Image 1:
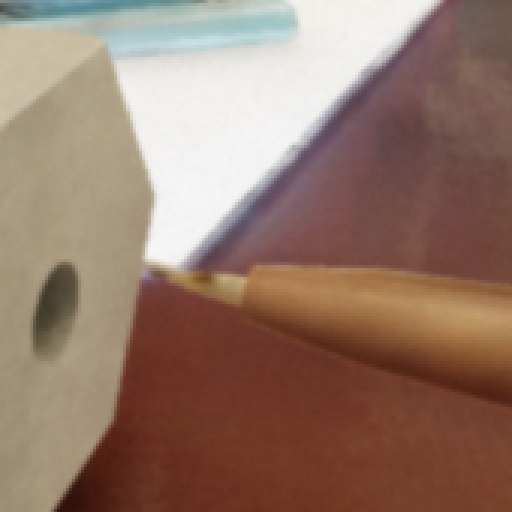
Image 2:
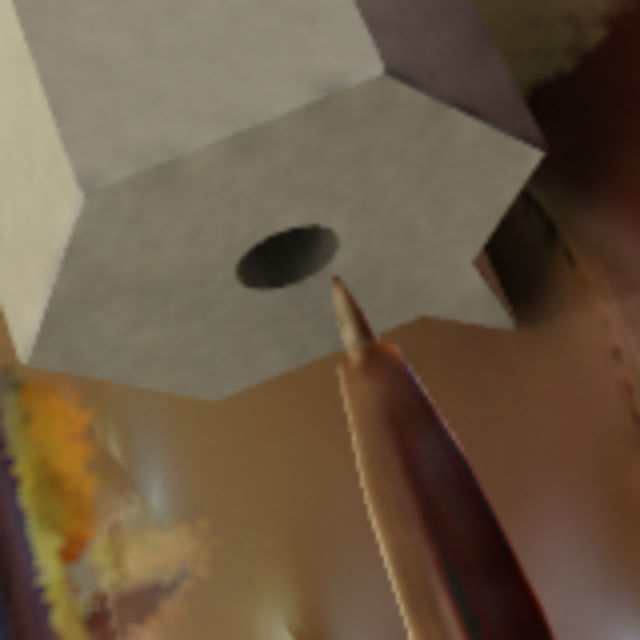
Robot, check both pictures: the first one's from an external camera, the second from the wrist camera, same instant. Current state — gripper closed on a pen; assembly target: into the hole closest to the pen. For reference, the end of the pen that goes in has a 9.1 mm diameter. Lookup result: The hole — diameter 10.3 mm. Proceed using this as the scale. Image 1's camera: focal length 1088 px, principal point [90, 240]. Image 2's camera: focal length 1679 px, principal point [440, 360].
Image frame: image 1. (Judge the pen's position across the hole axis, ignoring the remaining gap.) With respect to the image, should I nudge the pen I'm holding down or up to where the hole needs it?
down
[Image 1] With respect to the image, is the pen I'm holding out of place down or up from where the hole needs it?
up
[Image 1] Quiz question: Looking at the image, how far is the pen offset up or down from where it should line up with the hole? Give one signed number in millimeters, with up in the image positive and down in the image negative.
+6 mm
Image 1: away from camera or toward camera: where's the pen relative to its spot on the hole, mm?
away from camera, 6 mm
